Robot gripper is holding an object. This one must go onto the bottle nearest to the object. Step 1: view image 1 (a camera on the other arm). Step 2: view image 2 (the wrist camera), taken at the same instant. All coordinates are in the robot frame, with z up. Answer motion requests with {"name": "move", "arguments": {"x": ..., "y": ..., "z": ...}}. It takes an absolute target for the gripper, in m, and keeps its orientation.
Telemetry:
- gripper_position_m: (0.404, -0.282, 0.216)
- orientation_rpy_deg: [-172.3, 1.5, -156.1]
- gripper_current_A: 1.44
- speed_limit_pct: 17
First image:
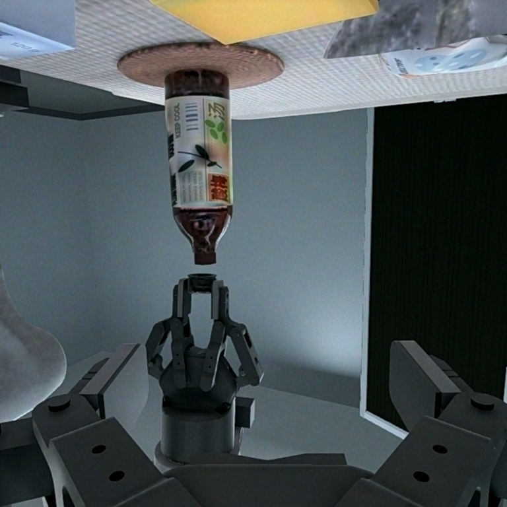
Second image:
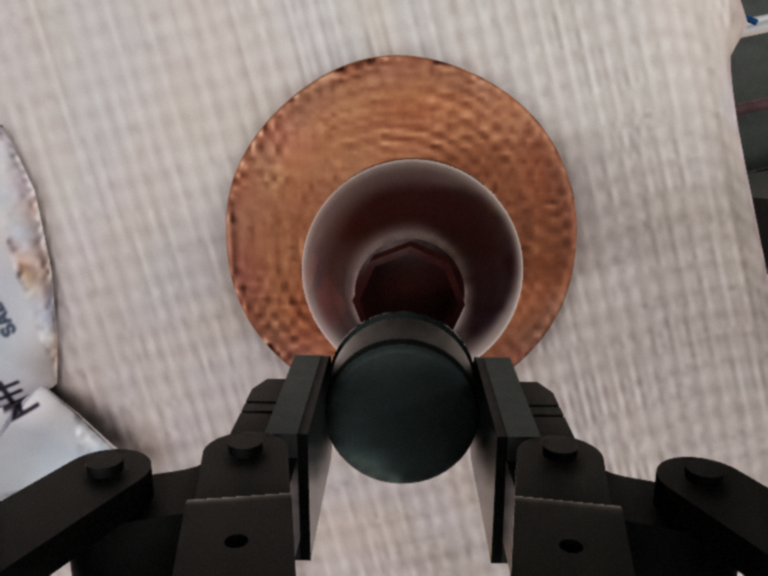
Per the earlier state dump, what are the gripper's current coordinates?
(0.404, -0.282, 0.216)
